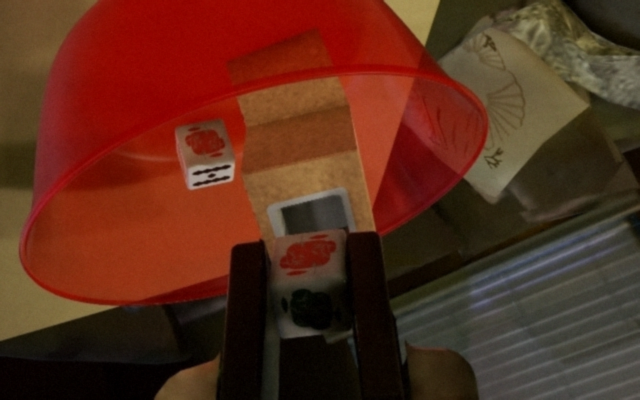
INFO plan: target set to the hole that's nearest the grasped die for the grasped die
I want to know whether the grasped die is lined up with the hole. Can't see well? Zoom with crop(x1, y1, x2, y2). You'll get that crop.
crop(130, 130, 390, 390)
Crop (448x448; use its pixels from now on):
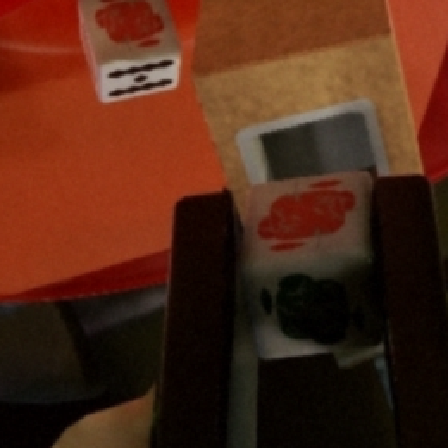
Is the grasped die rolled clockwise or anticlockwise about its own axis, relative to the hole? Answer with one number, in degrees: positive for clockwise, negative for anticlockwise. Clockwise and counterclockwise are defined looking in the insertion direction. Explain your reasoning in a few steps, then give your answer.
Across its leading end, its midline runs from [255, 227] to [375, 216]
Matched to the hole, that would run from [256, 232] to [374, 211]
So it's rolled about 7° clockwise
=> 7
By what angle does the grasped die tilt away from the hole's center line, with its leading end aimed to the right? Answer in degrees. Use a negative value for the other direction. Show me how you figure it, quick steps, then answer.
Leading end at [315, 221]
10 mm back along its center line: [315, 274]
If it were straight, that would be at [317, 273]
The difference has a component of 2.0 px to the left
At about 8.19 px/mm, that's 2.0 / 8.19 = 0.2 mm
Its rear end leans asin(0.2 / 10) = 1° that way, so its leading end points to the right
=> 1
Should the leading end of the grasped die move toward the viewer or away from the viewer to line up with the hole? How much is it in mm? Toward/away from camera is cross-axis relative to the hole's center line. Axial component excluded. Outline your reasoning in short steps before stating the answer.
Leading end at [315, 221], hole at [317, 170]
Gap along the axis ≈ 18.9 mm
Pushed straight in, it lands at [311, 139]
Its miss has a component of 31.2 px toward the viewer
Scale that way ≈ 5.58 px/mm
Offset = 31.2 / 5.58 = 5.6 mm
=> 5.6 mm away
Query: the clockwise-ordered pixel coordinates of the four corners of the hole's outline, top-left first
[246, 134], [362, 109], [385, 204], [276, 226]
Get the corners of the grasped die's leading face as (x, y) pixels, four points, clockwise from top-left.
[245, 177], [370, 165], [380, 263], [264, 274]
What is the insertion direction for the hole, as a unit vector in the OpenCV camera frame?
[-0.04, -0.55, 0.83]
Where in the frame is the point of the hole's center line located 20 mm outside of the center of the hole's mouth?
[322, 259]
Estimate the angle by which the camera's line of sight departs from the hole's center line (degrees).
36
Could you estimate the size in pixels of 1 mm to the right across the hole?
6.8
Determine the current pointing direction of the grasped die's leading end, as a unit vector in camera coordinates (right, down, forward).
[-0.01, -0.56, 0.83]
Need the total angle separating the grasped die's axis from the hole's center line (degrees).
2
